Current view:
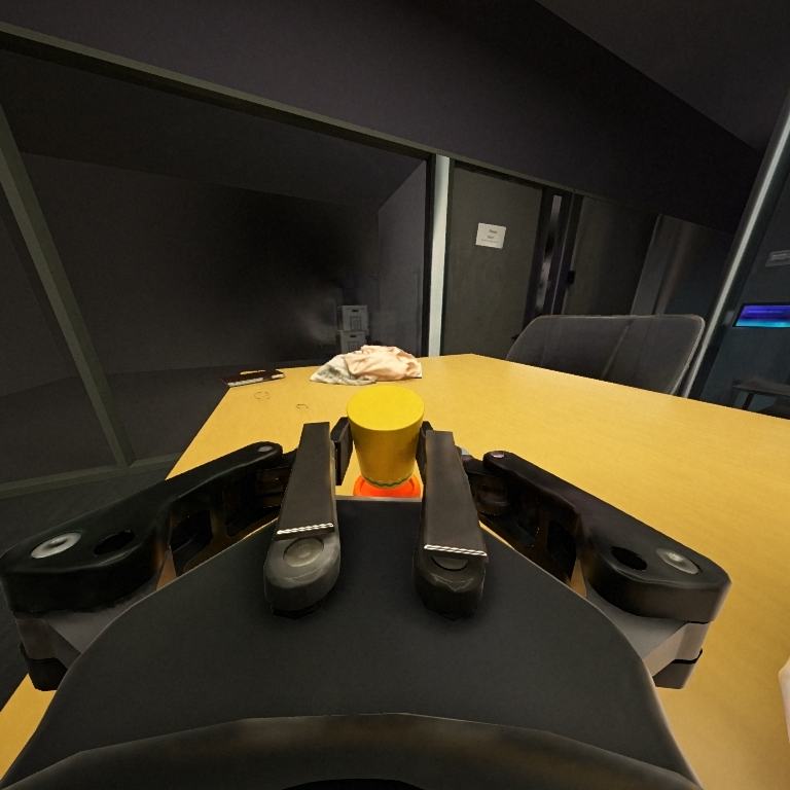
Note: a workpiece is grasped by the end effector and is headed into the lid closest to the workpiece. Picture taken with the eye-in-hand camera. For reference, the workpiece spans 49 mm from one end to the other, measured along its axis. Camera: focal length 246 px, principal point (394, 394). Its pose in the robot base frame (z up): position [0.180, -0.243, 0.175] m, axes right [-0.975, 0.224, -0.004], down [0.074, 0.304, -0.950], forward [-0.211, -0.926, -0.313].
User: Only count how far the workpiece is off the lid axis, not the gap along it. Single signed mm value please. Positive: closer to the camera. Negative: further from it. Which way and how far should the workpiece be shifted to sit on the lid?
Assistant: -13.2
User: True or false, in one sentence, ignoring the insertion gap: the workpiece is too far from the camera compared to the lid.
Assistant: False, it is not too far from the camera.
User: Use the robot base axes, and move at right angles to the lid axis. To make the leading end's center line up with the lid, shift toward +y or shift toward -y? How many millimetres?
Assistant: 13.0 mm -y
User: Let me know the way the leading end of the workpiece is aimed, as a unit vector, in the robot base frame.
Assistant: [-0.05, -0.24, -0.97]
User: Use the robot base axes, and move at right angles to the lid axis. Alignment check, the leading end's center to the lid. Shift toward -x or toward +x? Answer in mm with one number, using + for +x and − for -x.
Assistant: -2.0
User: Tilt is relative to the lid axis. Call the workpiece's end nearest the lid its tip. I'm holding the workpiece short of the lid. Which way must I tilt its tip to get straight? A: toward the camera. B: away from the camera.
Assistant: A
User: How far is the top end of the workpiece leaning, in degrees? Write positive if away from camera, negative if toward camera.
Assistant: -14°
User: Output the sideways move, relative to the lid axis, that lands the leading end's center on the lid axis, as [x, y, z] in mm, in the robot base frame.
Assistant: [-2.0, -13.0, 0.0]
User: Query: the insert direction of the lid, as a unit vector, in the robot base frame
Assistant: [0.00, 0.00, -1.00]
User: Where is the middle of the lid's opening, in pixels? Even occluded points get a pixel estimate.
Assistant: (386, 484)
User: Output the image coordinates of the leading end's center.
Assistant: (387, 467)
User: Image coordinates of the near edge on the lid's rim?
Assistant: (387, 504)
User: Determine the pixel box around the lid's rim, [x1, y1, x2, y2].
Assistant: [360, 468, 413, 504]
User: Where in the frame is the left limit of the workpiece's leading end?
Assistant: (360, 468)
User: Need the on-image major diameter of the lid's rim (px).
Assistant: 53
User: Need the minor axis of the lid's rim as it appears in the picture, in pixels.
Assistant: 35
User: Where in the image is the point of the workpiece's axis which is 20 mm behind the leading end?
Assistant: (386, 444)
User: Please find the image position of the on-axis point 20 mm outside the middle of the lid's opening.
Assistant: (386, 460)
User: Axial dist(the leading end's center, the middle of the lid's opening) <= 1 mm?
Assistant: no
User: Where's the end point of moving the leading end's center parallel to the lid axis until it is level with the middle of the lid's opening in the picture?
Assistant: (387, 497)
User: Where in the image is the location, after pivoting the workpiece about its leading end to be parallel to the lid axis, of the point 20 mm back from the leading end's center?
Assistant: (386, 439)
